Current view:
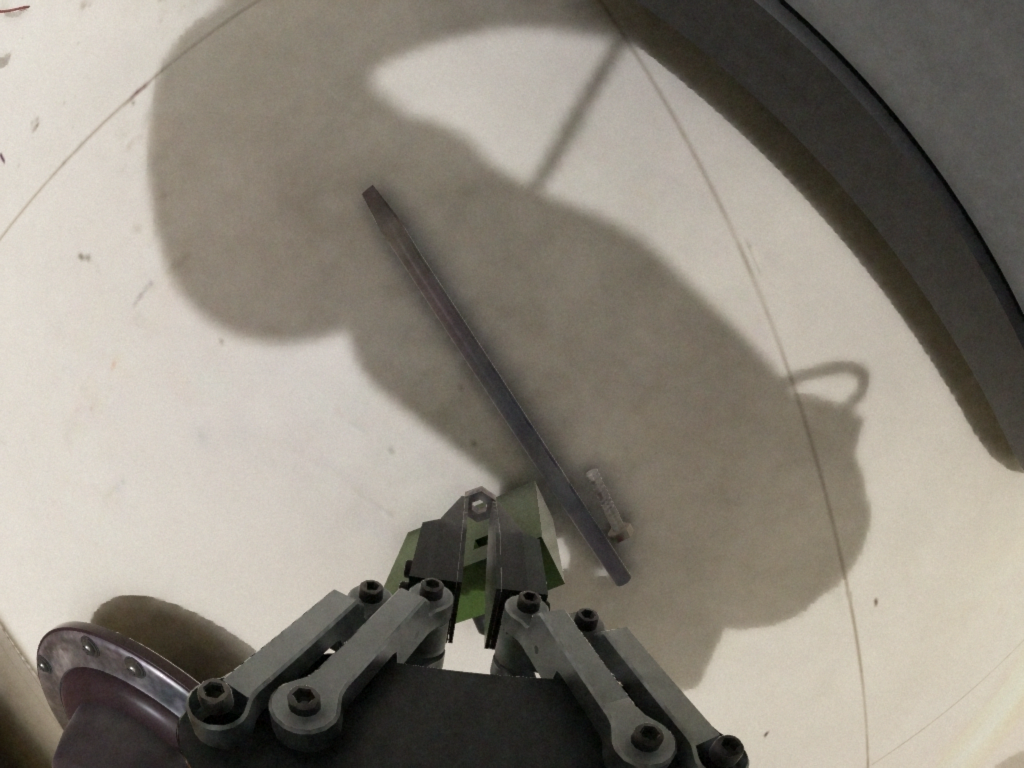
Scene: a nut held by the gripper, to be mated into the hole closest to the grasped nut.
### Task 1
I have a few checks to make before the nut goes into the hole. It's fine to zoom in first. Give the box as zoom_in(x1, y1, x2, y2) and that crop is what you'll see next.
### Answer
zoom_in(440, 470, 540, 570)
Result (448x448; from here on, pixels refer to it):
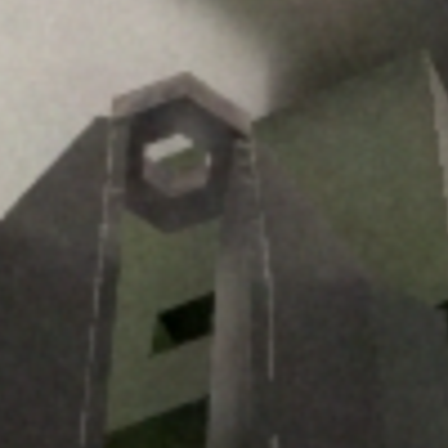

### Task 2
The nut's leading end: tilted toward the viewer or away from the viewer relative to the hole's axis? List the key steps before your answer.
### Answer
If it were straight, the nut would be seen about 70° from end-on
It's seen about 63° from end-on
Its tail end leans 70 - 63 = 7° toward the viewer, so its leading end points away from the viewer
Final answer: Away

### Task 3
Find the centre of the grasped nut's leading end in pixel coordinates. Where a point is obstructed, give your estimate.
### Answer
[203, 209]

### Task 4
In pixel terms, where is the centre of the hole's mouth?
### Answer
[245, 298]

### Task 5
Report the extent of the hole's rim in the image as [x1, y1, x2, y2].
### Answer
[149, 240, 340, 357]

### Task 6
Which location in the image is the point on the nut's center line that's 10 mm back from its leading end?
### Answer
[152, 104]

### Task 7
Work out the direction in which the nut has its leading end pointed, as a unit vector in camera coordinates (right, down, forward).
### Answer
[0.37, 0.89, 0.25]

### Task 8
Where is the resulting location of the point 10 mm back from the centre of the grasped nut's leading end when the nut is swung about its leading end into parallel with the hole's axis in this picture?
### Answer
[148, 100]

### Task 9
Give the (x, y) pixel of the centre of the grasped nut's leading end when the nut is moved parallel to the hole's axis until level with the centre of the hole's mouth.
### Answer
[254, 307]
